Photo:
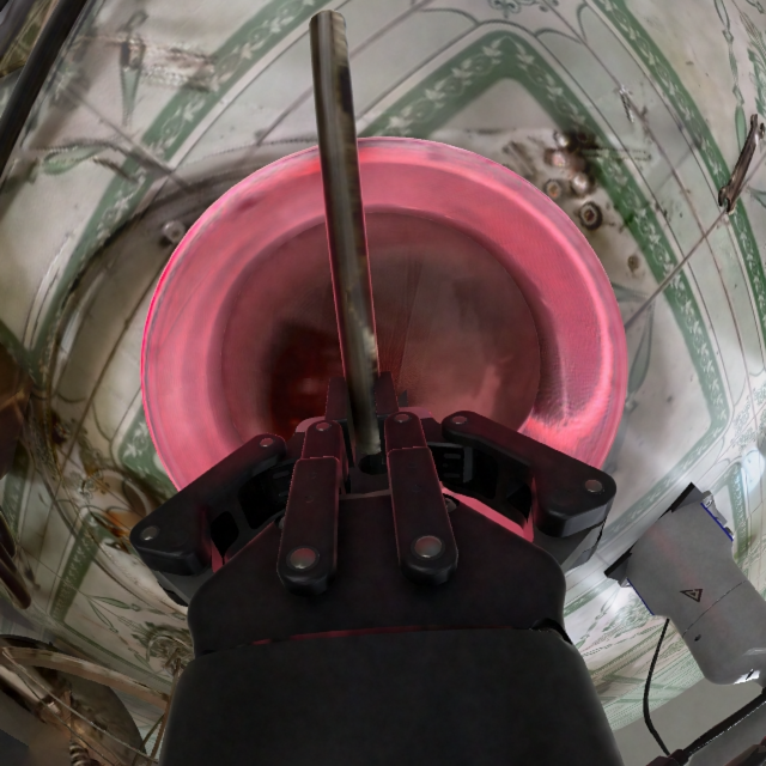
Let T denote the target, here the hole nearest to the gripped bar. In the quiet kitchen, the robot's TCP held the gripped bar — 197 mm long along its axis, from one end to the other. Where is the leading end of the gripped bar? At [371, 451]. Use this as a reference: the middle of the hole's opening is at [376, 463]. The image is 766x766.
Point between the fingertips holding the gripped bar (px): [363, 397]
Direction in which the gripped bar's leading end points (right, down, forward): [0.09, 0.93, 0.37]
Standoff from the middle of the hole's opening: 6 mm
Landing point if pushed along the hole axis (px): [372, 462]
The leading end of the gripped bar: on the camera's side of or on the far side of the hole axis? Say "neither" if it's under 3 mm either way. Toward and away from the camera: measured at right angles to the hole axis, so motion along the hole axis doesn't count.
neither
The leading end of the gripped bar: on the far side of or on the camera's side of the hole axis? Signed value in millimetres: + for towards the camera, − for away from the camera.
-2
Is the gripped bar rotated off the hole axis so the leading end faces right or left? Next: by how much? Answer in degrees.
Right, 2°
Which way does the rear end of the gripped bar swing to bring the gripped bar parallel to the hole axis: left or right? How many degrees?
Right, 2°
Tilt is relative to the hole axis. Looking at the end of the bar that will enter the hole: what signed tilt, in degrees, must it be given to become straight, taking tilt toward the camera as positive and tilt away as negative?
-3°
